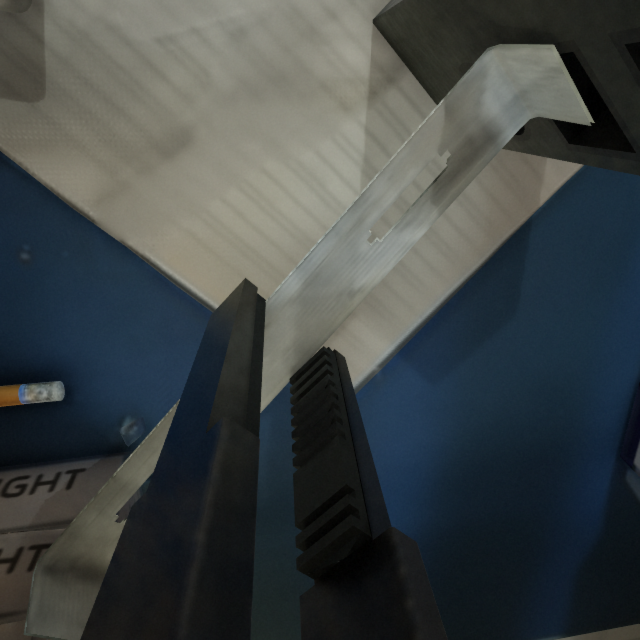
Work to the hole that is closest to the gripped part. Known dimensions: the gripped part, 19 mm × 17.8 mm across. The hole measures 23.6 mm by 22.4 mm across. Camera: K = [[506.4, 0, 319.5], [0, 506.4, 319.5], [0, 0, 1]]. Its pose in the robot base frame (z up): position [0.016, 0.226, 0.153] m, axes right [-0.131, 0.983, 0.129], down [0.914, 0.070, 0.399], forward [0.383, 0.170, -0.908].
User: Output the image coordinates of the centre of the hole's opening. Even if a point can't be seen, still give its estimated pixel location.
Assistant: (570, 104)

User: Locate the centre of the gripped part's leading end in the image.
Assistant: (541, 82)

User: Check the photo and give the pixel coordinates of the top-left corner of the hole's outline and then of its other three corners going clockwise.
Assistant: (512, 60), (573, 51), (636, 153), (568, 143)

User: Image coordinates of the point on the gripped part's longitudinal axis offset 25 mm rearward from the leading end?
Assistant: (453, 180)

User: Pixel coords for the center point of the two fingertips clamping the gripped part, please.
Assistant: (280, 338)

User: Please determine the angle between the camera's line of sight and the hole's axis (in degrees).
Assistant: 68 degrees

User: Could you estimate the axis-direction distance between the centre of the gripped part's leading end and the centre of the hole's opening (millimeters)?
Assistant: 2 mm

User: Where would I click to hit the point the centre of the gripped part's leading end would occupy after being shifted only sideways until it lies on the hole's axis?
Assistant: (563, 111)

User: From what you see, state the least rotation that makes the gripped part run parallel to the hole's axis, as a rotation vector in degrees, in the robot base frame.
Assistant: [3, 4, -3]

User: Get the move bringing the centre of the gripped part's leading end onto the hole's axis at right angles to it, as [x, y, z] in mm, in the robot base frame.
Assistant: [4.6, 5.8, 0.8]

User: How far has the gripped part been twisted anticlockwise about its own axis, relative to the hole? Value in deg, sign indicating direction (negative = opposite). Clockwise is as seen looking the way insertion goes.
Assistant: -12

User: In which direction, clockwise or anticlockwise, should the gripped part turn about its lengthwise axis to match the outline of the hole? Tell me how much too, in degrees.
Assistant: Anticlockwise, 12 degrees

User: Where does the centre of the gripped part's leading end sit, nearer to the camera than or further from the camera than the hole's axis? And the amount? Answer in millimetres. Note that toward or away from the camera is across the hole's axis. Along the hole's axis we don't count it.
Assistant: Nearer, 2 mm

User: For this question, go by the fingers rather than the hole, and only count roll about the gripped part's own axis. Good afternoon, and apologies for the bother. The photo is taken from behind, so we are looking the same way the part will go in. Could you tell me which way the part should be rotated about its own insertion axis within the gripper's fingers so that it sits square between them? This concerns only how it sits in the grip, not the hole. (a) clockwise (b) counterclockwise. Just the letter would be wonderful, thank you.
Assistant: b

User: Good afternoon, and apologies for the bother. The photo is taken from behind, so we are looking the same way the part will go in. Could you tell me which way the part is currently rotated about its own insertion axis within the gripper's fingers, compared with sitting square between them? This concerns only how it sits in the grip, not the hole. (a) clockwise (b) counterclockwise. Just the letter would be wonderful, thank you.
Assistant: a

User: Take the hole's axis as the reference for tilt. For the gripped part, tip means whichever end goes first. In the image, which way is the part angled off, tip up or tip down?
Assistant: Tip up

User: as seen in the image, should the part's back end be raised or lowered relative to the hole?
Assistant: it should be raised.

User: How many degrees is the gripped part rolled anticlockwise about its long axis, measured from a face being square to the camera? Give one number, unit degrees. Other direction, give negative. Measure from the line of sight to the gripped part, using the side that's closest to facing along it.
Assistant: -34

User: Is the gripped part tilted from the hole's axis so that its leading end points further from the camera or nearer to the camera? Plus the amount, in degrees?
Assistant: Further, 3 degrees
